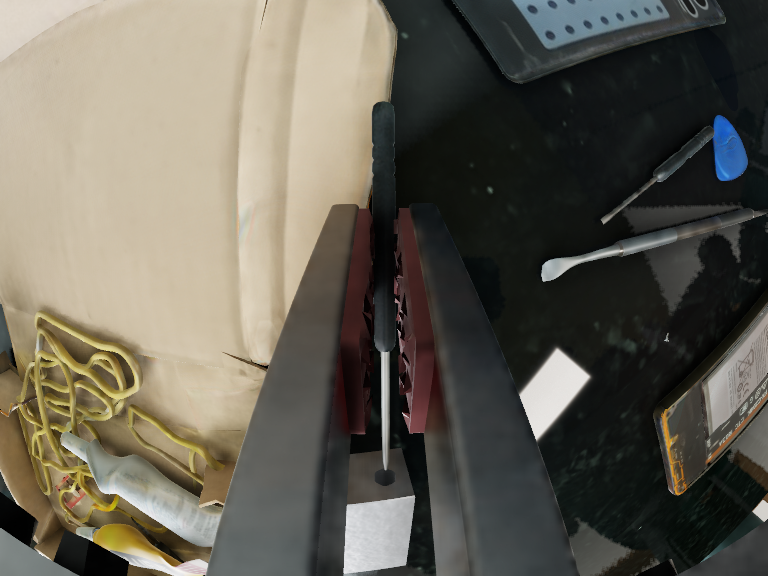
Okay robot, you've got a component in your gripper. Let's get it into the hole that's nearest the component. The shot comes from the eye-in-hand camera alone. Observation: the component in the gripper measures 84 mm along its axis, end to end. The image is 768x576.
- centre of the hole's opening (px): (385, 477)
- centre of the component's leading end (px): (386, 469)
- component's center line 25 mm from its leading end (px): (385, 379)
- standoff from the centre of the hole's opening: 1 mm
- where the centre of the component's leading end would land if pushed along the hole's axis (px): (386, 471)
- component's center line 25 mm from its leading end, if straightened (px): (386, 398)

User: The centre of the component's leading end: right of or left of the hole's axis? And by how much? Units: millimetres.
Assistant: 0 mm

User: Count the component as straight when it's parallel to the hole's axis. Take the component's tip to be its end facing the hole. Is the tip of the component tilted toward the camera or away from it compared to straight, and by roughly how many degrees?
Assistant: Toward the camera, 17°

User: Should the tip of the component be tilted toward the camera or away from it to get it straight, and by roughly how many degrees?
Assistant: Away from the camera, 17°

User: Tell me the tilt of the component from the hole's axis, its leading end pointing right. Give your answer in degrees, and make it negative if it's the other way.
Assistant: 1

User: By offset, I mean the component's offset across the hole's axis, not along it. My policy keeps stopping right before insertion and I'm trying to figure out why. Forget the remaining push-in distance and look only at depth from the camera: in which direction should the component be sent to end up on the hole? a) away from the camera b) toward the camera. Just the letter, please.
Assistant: b
